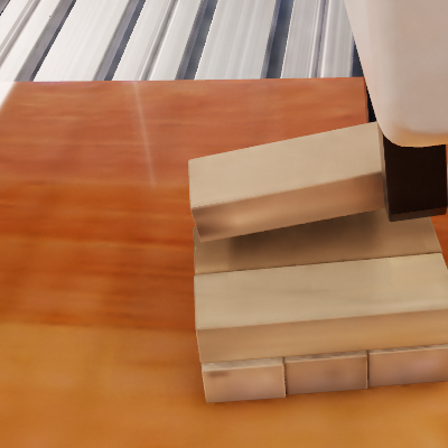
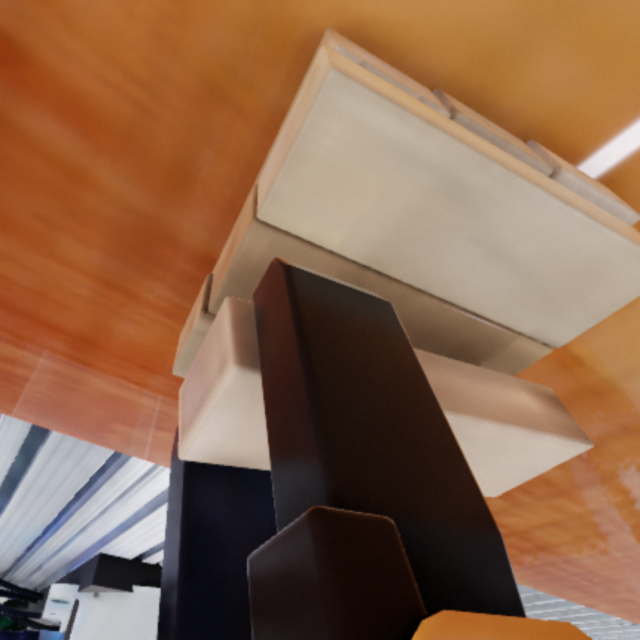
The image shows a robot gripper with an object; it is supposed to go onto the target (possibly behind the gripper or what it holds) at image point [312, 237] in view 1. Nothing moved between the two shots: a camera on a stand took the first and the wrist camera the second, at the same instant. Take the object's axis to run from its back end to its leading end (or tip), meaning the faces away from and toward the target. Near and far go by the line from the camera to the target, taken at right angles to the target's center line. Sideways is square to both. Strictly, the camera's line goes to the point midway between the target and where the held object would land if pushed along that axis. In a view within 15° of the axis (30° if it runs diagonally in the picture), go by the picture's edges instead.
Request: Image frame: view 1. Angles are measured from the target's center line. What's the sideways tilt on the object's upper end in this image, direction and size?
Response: Left, 7°

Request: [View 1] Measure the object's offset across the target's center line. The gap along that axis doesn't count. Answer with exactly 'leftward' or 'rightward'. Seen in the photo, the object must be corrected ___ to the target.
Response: leftward

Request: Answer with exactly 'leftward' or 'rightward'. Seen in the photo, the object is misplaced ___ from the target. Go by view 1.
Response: rightward

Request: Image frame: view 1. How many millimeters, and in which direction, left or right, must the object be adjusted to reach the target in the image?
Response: 2.4 mm, left

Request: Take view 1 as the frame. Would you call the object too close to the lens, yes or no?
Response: No

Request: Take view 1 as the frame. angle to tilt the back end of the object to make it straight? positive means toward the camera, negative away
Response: -4°

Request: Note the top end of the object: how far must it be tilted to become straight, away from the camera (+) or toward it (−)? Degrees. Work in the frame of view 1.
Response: 4°

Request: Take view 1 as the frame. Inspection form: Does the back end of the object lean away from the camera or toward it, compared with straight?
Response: The back end leans 4° toward the camera.
